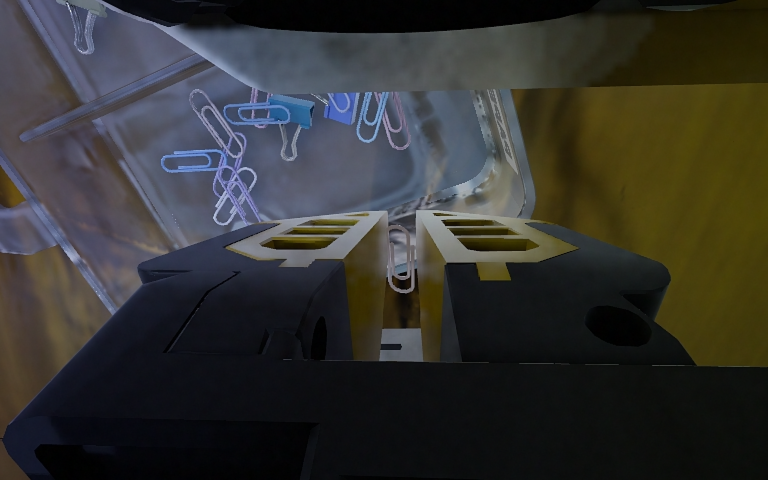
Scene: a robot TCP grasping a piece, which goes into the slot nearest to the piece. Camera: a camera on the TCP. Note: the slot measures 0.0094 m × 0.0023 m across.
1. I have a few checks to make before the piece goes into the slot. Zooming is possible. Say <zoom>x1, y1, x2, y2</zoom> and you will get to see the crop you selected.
<zoom>330, 200, 500, 370</zoom>
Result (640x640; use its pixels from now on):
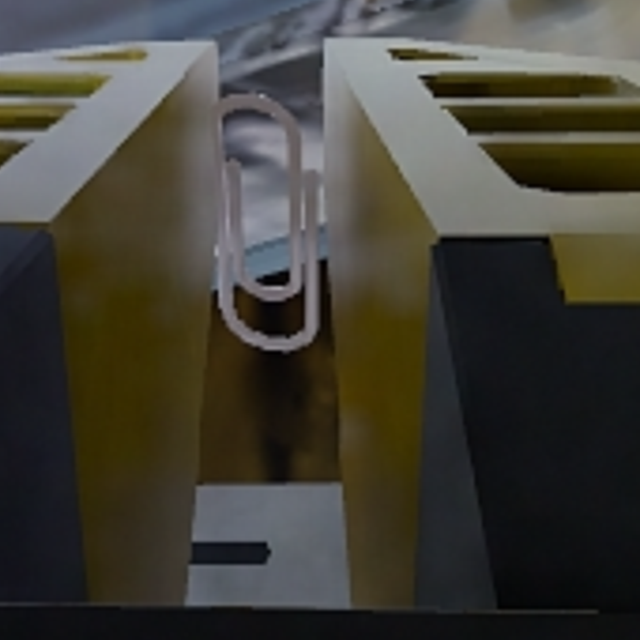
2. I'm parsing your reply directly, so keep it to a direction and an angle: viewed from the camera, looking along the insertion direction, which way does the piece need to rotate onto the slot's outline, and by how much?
counterclockwise 13°
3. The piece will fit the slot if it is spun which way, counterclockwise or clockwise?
counterclockwise
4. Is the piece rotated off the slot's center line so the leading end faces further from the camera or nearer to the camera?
Further
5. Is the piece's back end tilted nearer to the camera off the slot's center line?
Yes
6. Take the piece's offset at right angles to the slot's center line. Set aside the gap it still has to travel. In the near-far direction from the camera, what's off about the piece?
It's too far from the camera.
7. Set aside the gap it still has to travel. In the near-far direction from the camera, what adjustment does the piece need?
Move it nearer the camera.
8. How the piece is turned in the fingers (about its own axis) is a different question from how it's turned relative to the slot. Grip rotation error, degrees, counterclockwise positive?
-14°
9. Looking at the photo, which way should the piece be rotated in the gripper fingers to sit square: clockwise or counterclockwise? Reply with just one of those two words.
counterclockwise
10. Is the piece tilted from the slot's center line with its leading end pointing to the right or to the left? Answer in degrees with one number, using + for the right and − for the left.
-4
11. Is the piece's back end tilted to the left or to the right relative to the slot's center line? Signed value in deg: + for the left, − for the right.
-4
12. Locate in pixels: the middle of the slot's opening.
(216, 552)
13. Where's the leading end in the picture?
(269, 347)
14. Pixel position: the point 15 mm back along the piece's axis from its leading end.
(265, 228)
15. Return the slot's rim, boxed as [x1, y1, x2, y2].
[163, 540, 270, 565]
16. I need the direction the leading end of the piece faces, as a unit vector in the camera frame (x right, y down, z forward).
[0.05, 0.69, 0.72]
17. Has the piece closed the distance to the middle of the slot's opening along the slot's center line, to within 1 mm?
No
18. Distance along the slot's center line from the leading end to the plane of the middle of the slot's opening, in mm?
17 mm
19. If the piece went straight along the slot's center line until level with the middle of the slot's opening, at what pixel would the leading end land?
(288, 465)
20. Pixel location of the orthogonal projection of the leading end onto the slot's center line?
(190, 438)
